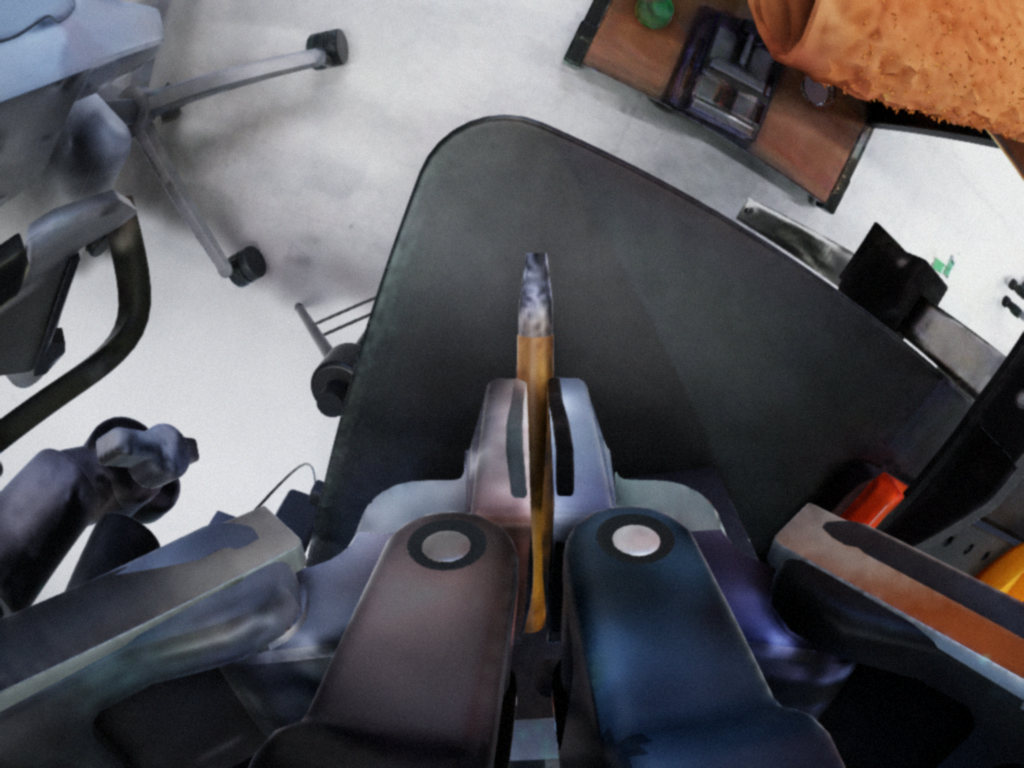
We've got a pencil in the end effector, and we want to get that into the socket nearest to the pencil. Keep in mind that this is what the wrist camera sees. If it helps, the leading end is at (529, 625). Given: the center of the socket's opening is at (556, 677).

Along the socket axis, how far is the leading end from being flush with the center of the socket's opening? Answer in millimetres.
9.3 mm

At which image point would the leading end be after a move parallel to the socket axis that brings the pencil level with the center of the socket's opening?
(534, 648)

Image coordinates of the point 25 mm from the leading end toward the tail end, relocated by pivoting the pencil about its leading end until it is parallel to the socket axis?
(513, 545)

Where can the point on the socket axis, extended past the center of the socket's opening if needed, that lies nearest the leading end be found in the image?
(552, 656)

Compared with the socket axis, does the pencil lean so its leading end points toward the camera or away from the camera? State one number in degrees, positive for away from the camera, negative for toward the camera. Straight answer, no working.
-12

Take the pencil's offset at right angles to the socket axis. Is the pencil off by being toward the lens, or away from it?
Away from the lens, 8.5 mm.

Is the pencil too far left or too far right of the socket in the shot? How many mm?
Left, 3.3 mm

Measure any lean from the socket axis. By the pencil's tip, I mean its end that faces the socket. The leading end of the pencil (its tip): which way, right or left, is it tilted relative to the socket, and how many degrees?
Left, 9°
